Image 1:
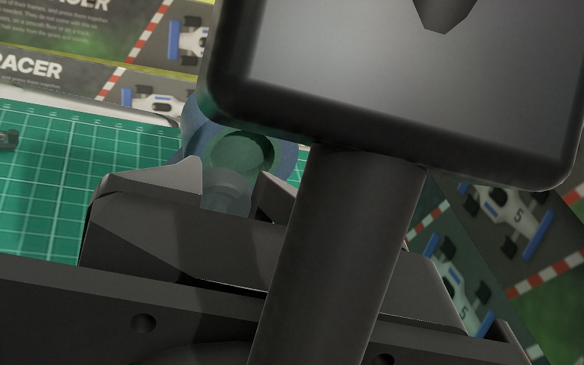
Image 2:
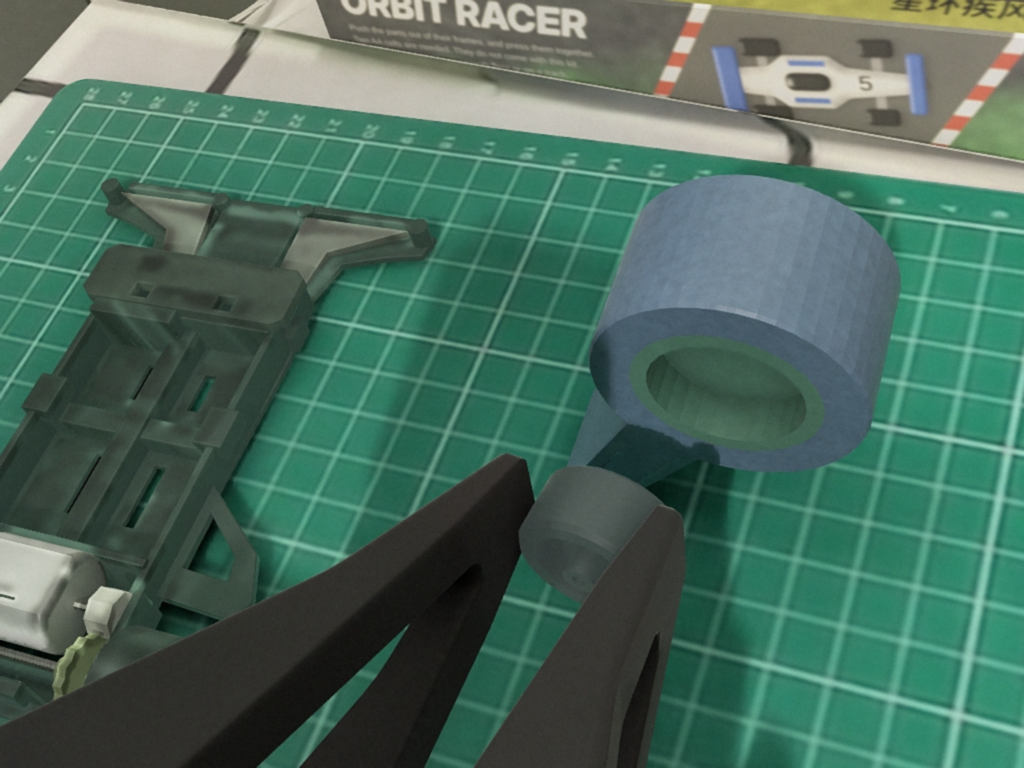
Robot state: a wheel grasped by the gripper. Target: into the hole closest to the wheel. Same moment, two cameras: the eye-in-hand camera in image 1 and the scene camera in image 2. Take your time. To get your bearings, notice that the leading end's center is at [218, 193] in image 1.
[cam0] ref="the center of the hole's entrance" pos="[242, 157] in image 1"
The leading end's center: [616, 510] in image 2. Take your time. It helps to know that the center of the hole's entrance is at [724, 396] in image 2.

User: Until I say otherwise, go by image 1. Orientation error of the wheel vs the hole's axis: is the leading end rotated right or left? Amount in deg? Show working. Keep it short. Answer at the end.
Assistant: Leading end at [218, 193]
10 mm back along its center line: [218, 209]
If it were straight, that would be at [222, 212]
The difference has a component of 2.9 px left
At about 3.14 px/mm, that's 2.9 / 3.14 = 0.9 mm
Its back end leans asin(0.9 / 10) = 5° that way, so its leading end points right
So: Right, 5°
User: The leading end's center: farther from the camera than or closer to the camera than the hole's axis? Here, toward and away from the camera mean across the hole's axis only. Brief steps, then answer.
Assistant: Image 1: leading end at [218, 193], hole at [242, 157]
Image 2: leading end at [616, 510], hole at [724, 396]
Let g be the gap along the axis, d the offset away from image 1's camera, and s the offset to the right in image 1
s ≈ -10.4 mm
In image 1 it looks 9.8 mm out along the axis: 0.59 g + 0.81 d + 0.03 s = 9.8
In image 2 it looks 19.8 mm out along the axis: 0.85 g + 0.43 d - 0.31 s = 19.8
Solving: g = 20.9 mm, d = -2.7 mm
So: Closer
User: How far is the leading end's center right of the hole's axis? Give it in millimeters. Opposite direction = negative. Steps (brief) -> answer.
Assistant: Leading end at [218, 193], hole at [242, 157]
Gap along the axis ≈ 21.1 mm
Pushed straight in, it lands at [212, 157]
Its miss has a component of 29.0 px left
Scale that way ≈ 2.78 px/mm
Offset = 29.0 / 2.78 = 10.4 mm
So: -10.4
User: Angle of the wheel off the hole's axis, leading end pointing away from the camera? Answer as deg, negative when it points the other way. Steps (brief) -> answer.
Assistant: If it were straight, the wheel would be seen about 39° from end-on
It's seen about 32° from end-on
Its back end leans 39 - 32 = 7° closer to the camera, so its leading end points farther from the camera
So: +7
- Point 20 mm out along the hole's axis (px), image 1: [250, 191]
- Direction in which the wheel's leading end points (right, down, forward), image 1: [-0.09, -0.51, 0.85]
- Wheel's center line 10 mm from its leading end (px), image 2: [586, 566]
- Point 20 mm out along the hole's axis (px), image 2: [690, 513]
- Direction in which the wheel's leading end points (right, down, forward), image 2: [0.46, -0.73, 0.51]
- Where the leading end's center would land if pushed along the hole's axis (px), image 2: [655, 390]
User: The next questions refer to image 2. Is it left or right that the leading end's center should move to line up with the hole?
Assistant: Right
